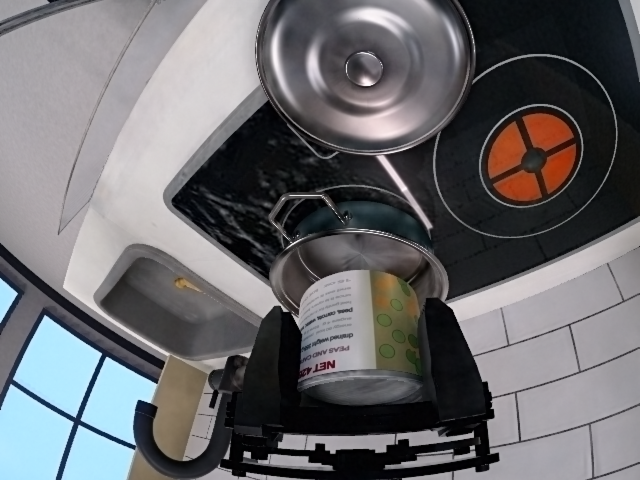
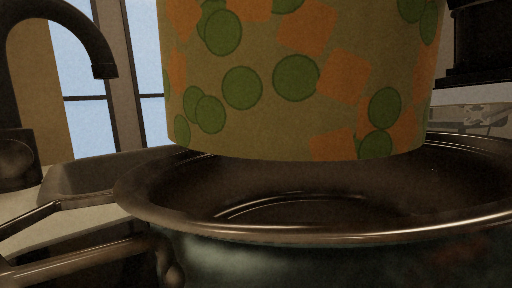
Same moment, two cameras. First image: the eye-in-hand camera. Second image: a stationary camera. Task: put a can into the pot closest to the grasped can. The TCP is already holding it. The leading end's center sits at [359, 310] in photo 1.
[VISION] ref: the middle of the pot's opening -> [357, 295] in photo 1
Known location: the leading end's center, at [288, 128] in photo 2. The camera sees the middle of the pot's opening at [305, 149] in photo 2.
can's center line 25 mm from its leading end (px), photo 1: [360, 349]
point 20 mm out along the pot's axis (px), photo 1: [354, 326]
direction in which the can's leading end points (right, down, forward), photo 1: [0.05, -0.65, 0.76]
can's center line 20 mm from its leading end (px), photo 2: [289, 54]
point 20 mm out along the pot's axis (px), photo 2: [300, 79]
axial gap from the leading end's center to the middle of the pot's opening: 7 mm
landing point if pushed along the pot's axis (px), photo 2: [289, 151]
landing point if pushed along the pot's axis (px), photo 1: [359, 300]
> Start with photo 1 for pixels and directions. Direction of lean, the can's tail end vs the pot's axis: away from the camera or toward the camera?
toward
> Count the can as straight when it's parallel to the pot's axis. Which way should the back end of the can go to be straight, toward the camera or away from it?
Away from the camera, by 5.0°.
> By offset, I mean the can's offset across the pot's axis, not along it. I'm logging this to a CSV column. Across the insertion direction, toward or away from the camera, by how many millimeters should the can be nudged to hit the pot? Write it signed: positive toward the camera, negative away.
5
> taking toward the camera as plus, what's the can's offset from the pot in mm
-5 mm
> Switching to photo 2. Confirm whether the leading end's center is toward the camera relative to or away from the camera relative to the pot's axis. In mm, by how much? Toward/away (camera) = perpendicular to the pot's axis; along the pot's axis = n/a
toward, 2 mm
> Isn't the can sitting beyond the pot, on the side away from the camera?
No
